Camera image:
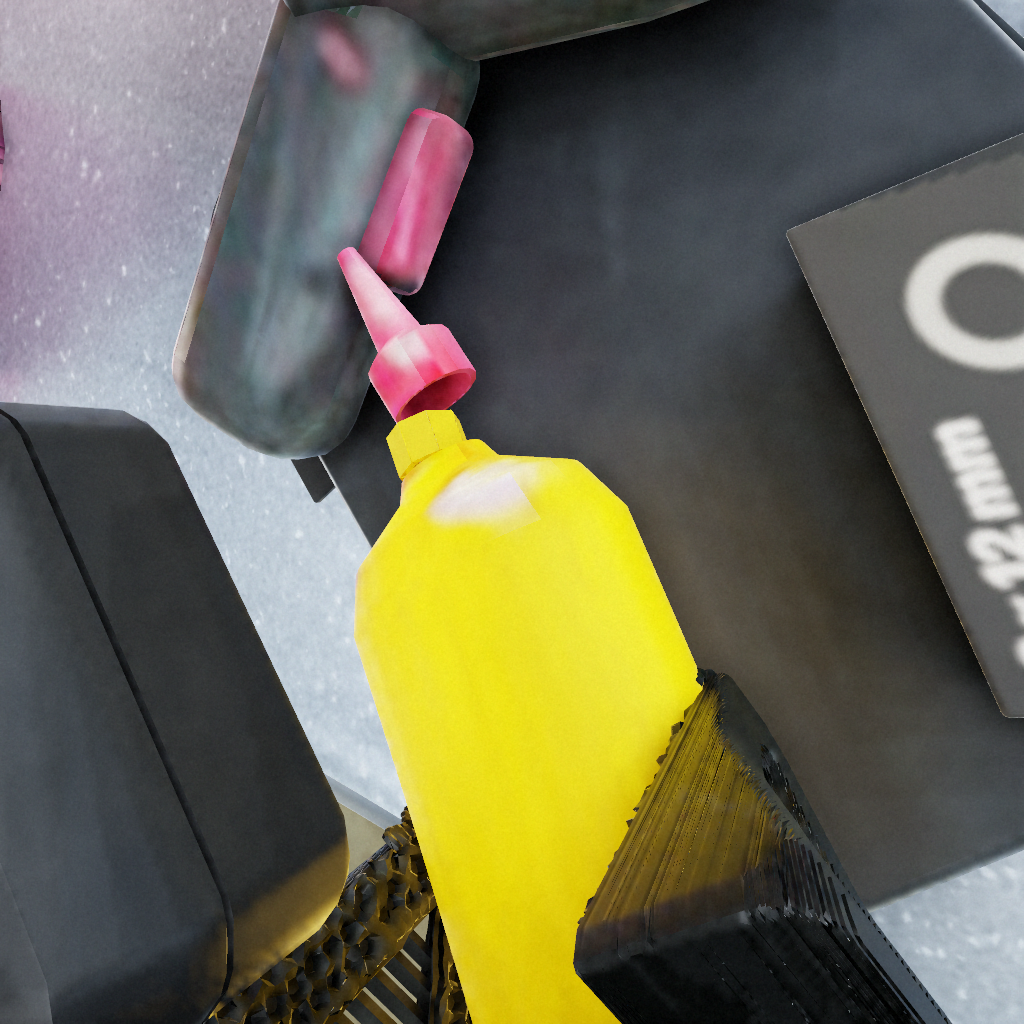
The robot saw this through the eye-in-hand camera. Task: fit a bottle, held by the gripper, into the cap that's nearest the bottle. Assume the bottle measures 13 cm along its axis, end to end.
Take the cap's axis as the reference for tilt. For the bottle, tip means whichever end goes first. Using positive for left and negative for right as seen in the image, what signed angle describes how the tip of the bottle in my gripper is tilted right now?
-10°
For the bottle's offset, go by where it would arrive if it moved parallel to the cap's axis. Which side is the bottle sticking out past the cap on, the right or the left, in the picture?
left
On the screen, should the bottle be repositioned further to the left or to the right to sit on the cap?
It should be repositioned further to the right.
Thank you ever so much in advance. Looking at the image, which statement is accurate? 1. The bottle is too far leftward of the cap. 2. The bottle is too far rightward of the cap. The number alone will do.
1
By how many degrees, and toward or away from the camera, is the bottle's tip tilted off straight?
10 degrees, away from the camera.
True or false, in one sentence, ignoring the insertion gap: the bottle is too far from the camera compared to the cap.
False, it is not too far from the camera.
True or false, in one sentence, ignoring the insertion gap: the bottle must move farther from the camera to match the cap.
True, it must move farther from the camera.
